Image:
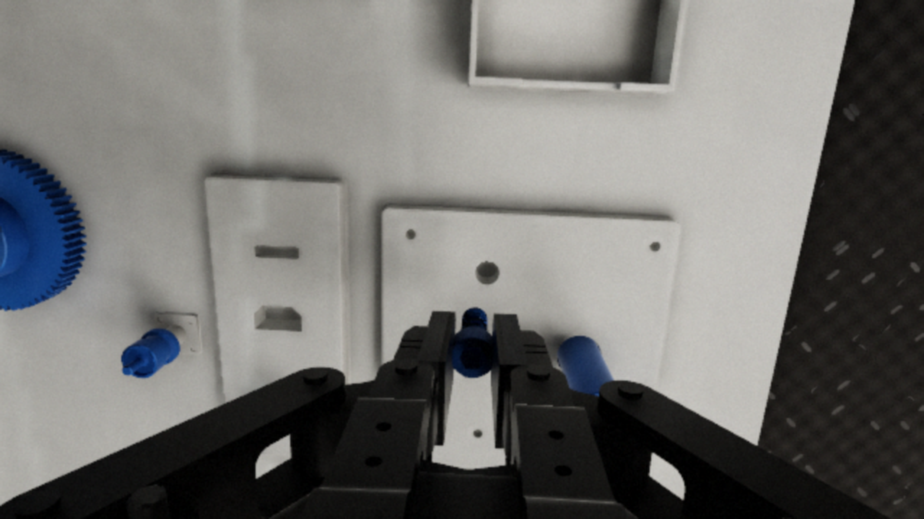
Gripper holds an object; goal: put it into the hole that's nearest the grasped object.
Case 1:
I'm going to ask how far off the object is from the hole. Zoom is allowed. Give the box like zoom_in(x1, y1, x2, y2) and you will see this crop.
zoom_in(400, 240, 550, 390)
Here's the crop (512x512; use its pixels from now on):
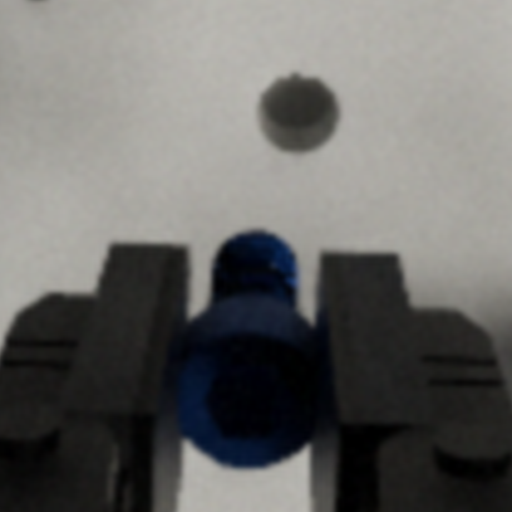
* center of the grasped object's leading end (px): (255,268)
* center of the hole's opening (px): (297,114)
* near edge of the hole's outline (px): (297,76)
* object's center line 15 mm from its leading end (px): (251,334)
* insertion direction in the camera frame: [0.03, -0.27, 0.96]
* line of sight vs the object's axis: 23 degrees
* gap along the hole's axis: 27.2 mm
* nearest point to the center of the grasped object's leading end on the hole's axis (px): (301,197)
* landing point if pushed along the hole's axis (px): (257,177)

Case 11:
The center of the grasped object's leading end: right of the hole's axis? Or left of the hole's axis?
left

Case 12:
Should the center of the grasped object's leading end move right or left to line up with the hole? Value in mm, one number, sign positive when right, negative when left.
4.5

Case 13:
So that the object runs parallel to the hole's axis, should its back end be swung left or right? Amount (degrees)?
1 degree right

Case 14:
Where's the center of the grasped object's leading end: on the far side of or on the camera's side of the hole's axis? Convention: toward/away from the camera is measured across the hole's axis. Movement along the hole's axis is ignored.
far side
